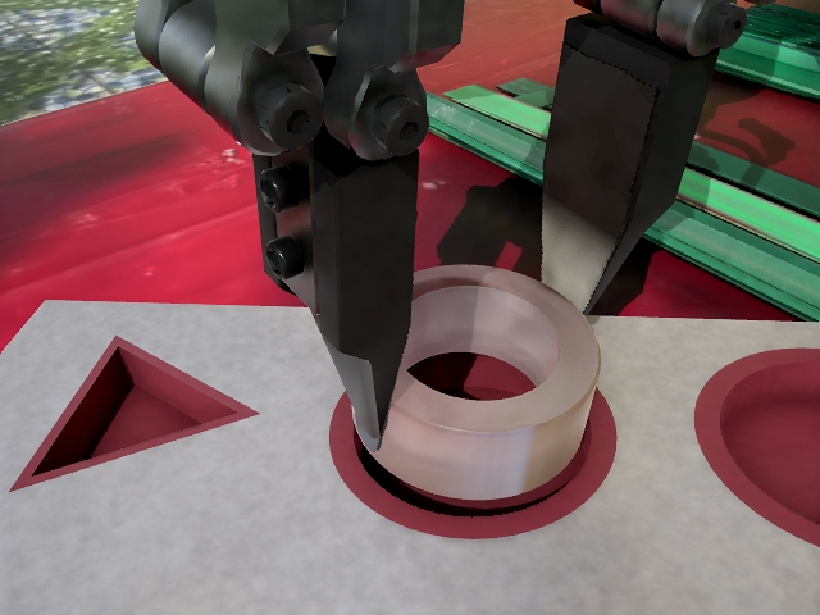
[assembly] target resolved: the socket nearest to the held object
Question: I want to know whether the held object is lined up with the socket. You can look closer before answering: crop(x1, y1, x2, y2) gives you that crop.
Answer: crop(270, 175, 710, 615)
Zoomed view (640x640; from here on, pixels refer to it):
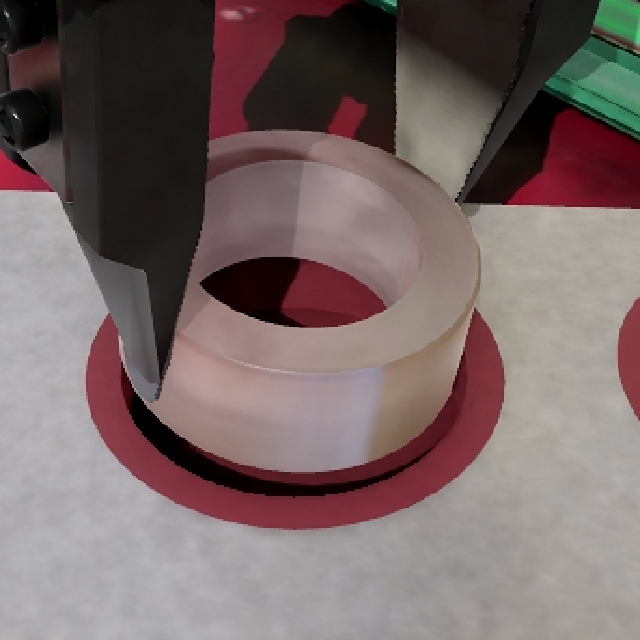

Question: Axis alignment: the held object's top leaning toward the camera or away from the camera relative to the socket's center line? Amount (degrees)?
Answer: 5 degrees toward

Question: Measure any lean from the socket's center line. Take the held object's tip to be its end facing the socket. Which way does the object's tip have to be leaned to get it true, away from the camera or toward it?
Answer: Toward

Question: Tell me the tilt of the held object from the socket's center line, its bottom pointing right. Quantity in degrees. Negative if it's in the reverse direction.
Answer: -5

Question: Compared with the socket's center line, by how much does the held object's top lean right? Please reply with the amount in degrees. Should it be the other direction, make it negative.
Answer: +5

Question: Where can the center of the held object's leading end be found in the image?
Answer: x=287, y=335

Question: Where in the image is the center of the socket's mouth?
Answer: x=292, y=361

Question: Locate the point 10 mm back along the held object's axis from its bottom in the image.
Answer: x=294, y=278

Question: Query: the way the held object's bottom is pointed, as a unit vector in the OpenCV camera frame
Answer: [-0.04, 0.76, 0.65]

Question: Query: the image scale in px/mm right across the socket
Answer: 7.9

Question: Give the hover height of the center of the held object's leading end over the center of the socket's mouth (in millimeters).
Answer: 4

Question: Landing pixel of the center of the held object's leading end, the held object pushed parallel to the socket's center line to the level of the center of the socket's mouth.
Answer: x=287, y=360

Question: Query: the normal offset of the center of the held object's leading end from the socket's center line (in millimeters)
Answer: 1
